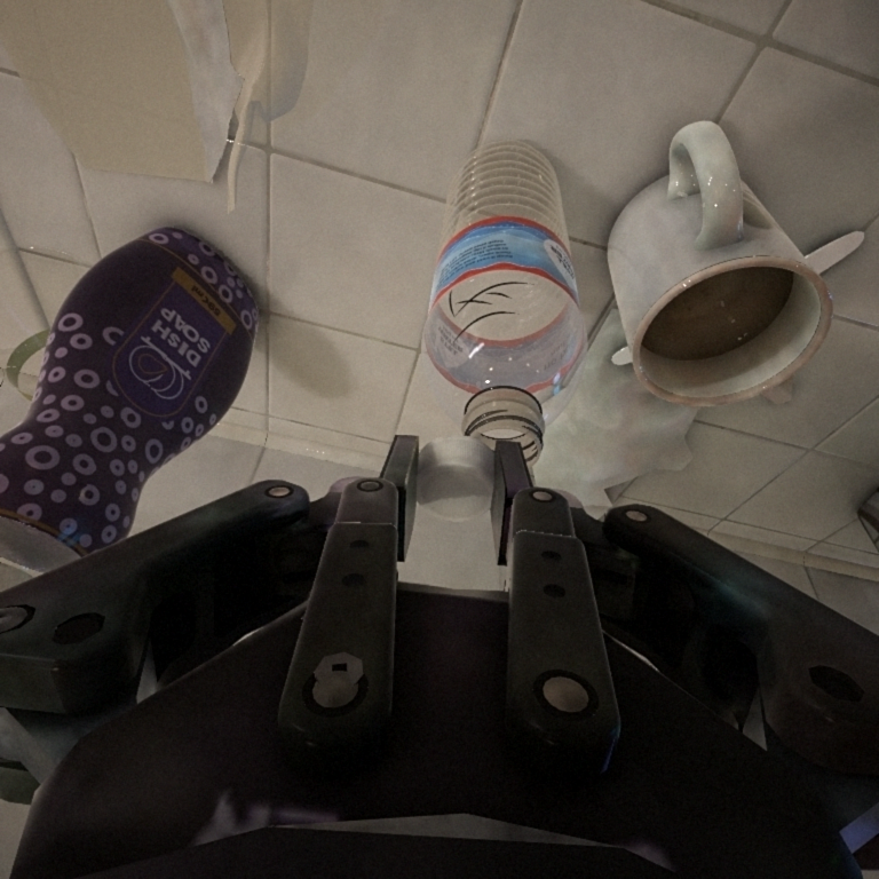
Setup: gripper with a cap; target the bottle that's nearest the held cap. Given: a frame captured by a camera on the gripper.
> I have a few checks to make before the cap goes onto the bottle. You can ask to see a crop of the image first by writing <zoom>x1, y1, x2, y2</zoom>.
<zoom>330, 360, 600, 630</zoom>
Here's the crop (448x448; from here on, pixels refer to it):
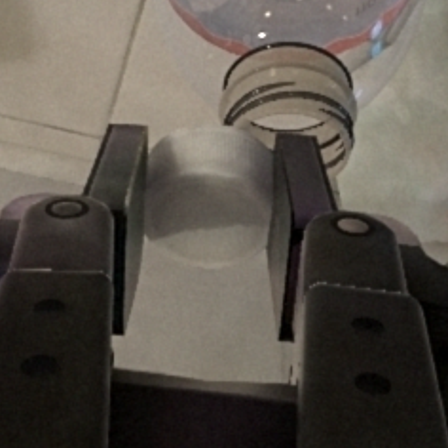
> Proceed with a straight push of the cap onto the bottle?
No. Swing the cap's back end 8° away from the camera, pivoting on its leading end. Shift the cap 14.3 mm right and 1.4 mm toward the camera. Then guide it straight on.
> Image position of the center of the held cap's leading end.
(211, 175)
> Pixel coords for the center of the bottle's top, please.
(287, 153)
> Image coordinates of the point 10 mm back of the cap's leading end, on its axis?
(209, 213)
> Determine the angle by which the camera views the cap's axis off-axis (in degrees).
43°
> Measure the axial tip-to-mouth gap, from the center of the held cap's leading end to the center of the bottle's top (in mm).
4.9 mm
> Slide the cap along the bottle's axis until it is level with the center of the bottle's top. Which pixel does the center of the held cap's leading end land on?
(213, 155)
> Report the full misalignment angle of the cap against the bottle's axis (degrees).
8°
